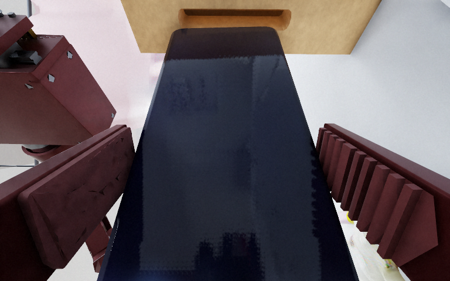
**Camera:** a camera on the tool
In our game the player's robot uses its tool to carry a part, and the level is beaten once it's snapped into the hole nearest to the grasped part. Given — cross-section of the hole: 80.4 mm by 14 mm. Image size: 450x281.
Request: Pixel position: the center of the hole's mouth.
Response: (234, 20)
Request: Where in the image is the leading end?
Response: (224, 31)
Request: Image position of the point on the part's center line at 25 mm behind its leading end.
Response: (224, 50)
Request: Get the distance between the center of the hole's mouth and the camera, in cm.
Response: 16.2 cm
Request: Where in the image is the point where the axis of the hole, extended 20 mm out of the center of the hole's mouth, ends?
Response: (235, 34)
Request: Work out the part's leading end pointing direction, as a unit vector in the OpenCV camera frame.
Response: [-0.01, -0.82, 0.57]
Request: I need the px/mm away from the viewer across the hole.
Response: 1.5
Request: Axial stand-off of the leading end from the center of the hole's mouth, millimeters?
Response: 5.1 mm
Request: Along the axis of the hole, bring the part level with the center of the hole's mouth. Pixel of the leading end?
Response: (224, 27)
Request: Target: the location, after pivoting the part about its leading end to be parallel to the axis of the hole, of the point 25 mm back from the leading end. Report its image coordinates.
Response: (223, 50)
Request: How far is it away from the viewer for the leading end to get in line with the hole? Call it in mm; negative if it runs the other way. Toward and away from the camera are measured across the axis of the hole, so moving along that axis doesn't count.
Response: -5.1
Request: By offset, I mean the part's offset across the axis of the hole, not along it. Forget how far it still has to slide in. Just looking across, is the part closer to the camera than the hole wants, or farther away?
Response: farther away
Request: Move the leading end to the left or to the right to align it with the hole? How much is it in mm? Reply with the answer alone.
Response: 7.7 mm right
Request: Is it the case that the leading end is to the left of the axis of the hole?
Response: yes
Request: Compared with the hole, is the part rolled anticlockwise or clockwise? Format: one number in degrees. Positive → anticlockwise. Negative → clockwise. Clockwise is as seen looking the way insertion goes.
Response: +1
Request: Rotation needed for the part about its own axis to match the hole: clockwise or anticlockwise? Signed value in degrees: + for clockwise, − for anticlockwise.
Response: +1
